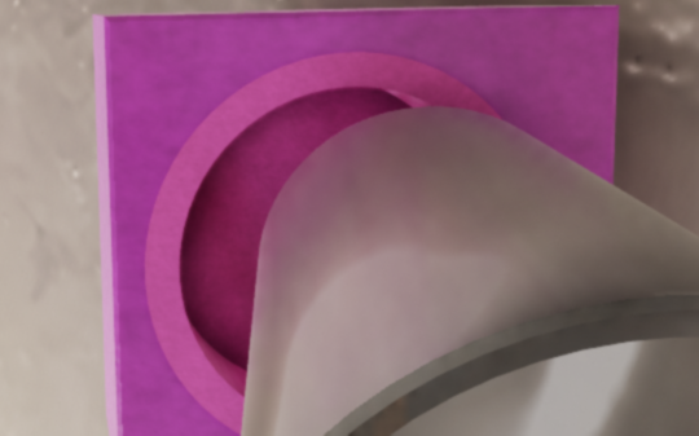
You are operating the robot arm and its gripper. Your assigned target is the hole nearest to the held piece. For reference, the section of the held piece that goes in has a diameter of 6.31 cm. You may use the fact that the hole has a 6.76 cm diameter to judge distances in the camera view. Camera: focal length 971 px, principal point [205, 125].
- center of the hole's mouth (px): [352, 260]
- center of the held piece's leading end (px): [417, 253]
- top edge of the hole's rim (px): [355, 86]
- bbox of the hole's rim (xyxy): [179, 86, 514, 426]
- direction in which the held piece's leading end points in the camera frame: [0.00, -0.29, 0.96]
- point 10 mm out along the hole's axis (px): [368, 274]
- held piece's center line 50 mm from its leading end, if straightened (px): [555, 345]
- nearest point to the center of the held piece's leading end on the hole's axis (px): [366, 272]
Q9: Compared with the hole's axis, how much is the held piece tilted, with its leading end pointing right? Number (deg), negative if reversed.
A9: 9.1
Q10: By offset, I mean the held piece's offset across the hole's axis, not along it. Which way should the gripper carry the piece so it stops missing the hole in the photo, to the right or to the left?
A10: It should carry it to the left.
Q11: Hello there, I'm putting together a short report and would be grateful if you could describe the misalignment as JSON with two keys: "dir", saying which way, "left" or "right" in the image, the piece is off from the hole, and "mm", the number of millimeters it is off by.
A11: {"dir": "right", "mm": 10}
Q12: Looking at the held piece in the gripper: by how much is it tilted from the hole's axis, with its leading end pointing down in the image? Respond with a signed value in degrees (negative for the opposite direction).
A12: -10.0
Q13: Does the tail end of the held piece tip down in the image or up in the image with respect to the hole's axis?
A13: down
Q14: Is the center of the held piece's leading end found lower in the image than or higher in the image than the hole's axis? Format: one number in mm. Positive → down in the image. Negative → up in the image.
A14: -3
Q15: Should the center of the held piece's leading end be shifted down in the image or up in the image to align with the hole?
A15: down
